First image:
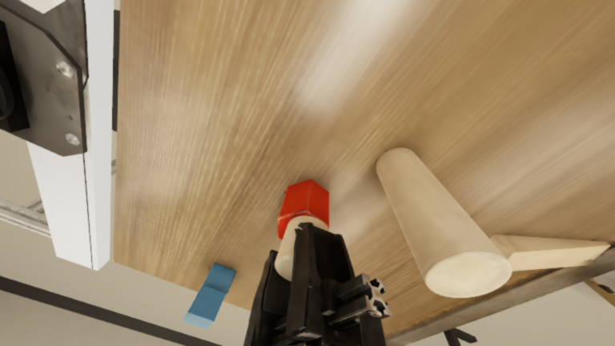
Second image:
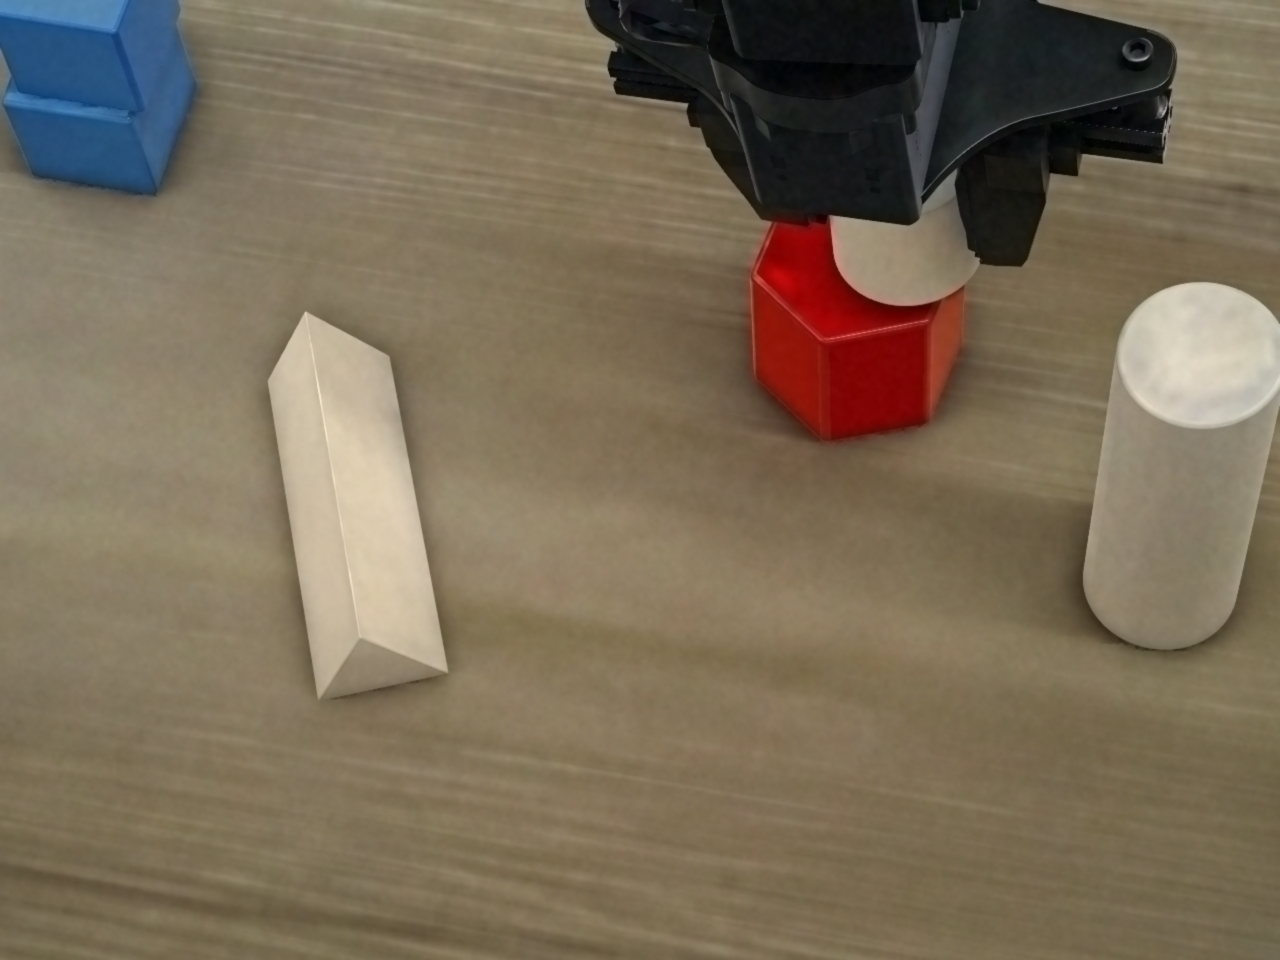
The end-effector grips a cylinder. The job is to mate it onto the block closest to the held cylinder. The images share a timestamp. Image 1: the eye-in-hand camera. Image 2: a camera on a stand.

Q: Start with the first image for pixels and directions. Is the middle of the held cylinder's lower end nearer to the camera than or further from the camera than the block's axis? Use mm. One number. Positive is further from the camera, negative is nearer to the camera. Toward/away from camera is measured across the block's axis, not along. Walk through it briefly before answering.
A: The first image: leading end at [308, 230], block at [302, 232]
The second image: leading end at [908, 245], block at [858, 254]
Let g be the gap along the axis, d the offset away from the first image's camera, and s the offset to the right in the first image
s ≈ 4.2 mm
In the first image it looks -1.6 mm out along the axis: 0.76 g + 0.65 d - 0.01 s = -1.6
In the second image it looks 9.8 mm across the axis (right is positive): -0.97 d + 0.23 s = 9.8
Solving: g = 5.7 mm, d = -9.1 mm
Answer: -9.1
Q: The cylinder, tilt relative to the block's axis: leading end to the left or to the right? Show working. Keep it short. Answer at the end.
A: Leading end at [308, 230]
10 mm back along its center line: [305, 242]
If it were straight, that would be at [306, 242]
The difference has a component of 1.3 px to the left
At about 1.56 px/mm, that's 1.3 / 1.56 = 0.8 mm
Its tail end leans asin(0.8 / 10) = 5° that way, so its leading end points to the right
Answer: right
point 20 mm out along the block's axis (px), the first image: [298, 256]
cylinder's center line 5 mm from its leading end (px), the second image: [907, 230]
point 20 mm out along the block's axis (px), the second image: [856, 198]
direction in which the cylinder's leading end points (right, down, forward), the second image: [0.13, 0.54, 0.83]
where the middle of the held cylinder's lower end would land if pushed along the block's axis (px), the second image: [908, 261]
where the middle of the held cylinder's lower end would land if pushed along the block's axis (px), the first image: [309, 224]
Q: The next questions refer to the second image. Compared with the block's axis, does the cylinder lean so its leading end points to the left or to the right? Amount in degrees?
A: 3° right
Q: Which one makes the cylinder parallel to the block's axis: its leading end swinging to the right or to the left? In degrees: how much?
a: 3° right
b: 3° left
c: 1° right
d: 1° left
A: b
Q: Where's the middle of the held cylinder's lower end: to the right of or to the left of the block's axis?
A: right
